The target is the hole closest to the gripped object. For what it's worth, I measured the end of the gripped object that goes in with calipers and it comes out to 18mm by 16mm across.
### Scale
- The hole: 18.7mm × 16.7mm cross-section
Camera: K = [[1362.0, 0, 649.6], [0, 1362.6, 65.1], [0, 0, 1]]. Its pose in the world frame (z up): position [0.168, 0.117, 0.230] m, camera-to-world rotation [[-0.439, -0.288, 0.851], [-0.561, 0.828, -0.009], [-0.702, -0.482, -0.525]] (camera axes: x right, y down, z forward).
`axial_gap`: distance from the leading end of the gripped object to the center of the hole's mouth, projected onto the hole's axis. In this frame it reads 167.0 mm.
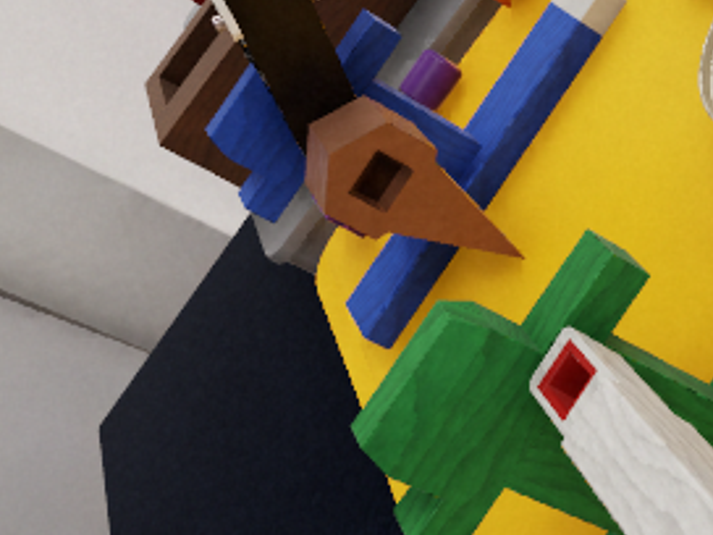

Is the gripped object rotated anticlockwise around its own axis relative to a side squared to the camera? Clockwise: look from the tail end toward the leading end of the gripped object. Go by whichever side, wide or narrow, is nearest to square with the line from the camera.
yes

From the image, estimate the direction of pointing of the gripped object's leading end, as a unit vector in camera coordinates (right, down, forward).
[-0.37, -0.19, 0.91]

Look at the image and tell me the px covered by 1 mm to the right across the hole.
2.8

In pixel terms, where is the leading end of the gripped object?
[568, 363]

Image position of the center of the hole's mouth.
[381, 181]

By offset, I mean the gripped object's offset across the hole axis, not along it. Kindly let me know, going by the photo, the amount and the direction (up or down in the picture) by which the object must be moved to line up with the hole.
Down, 16 mm

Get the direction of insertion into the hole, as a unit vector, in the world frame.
[1.00, 0.00, 0.00]

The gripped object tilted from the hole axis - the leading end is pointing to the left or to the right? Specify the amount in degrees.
right, 4°

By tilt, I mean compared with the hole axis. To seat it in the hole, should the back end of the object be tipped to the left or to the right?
right

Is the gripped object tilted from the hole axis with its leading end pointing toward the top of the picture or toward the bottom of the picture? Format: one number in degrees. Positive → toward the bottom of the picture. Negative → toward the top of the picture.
7

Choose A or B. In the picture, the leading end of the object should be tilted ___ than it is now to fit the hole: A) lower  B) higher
B

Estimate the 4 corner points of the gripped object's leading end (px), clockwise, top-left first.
[564, 324], [607, 349], [571, 402], [528, 379]

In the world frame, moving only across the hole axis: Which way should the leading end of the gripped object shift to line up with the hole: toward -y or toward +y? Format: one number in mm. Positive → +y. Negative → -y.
14

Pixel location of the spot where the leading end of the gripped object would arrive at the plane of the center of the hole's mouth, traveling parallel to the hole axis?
[384, 138]

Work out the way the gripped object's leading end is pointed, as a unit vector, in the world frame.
[0.99, 0.05, -0.12]

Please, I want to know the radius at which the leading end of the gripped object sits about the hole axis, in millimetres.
16 mm
